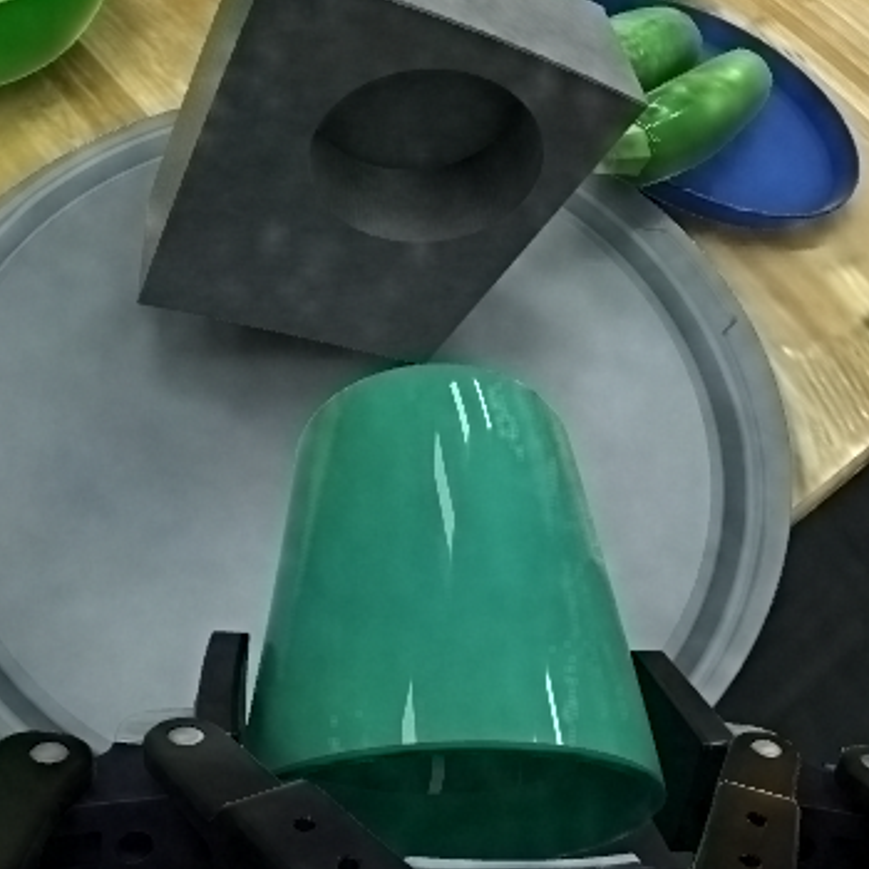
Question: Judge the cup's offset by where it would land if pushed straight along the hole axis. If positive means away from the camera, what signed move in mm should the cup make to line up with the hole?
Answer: +3.6 mm
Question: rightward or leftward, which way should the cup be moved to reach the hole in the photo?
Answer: rightward
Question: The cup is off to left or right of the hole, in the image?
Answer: Left
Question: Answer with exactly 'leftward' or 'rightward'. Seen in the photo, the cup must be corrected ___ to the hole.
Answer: rightward
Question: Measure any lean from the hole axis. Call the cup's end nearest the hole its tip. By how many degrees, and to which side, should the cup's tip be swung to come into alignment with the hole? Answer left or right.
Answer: 1.8 degrees, left
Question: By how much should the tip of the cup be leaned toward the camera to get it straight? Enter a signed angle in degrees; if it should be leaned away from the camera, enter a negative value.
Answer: 8.3°
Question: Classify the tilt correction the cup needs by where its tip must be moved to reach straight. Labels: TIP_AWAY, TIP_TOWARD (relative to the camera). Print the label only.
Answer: TIP_TOWARD
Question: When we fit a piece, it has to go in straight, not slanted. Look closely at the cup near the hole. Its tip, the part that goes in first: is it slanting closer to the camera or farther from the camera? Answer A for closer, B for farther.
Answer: B
